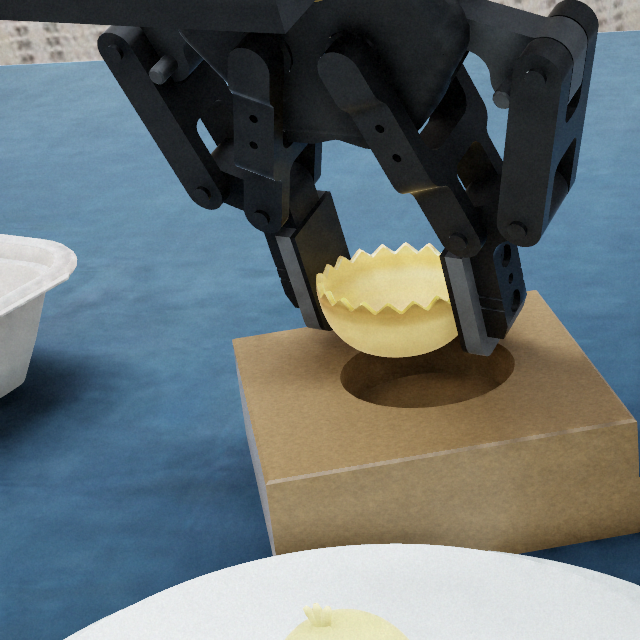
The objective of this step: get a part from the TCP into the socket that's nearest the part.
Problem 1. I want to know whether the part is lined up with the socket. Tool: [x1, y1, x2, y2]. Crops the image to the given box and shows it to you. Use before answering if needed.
[230, 210, 590, 570]
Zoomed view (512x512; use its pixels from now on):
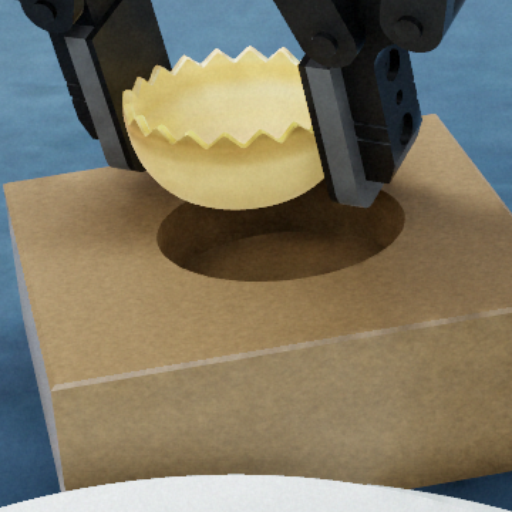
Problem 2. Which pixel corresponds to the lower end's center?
(245, 185)
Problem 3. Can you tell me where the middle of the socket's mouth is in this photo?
(280, 225)
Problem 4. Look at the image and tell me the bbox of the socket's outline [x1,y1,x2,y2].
[156, 174, 404, 281]
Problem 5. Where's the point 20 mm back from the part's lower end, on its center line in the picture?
(238, 94)
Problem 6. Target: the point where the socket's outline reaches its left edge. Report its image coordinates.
(156, 237)
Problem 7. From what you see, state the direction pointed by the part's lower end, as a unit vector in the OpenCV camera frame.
[0.09, 0.91, 0.40]
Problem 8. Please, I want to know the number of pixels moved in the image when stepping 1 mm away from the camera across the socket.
2.1
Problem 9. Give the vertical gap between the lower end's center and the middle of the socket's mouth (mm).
3 mm
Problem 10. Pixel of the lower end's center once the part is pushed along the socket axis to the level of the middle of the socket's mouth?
(246, 198)
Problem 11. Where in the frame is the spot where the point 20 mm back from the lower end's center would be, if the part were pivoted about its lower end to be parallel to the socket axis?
(235, 94)
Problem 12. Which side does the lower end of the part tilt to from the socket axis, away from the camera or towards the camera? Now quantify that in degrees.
Away, 1°
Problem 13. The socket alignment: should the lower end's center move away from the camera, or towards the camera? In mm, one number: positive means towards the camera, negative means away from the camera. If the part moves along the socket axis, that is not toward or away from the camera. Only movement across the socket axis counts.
15
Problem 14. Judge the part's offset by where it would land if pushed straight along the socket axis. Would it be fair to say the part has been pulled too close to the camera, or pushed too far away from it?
pushed
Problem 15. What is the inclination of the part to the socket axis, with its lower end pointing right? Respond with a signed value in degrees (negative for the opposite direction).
-1
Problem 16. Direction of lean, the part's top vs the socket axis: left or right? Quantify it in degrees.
Right, 1°
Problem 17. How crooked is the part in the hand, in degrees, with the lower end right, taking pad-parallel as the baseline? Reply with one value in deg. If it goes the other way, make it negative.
0
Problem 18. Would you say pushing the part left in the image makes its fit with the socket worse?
Yes
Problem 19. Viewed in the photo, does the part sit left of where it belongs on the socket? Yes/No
Yes
